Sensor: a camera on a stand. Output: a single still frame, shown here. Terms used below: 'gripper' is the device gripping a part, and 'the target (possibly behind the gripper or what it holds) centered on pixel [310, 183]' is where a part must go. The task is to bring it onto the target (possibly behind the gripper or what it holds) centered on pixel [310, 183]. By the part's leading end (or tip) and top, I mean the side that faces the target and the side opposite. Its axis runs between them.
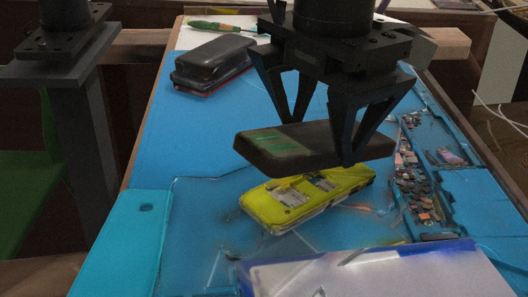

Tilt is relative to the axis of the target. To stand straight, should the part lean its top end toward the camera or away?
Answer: toward
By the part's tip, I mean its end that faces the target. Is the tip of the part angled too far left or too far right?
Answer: Too far left
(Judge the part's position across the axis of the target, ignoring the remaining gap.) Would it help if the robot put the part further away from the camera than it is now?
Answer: Yes
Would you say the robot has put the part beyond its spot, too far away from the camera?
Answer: No
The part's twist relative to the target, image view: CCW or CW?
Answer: CW
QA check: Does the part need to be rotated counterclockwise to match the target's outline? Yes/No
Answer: Yes
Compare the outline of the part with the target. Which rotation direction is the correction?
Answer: Counterclockwise
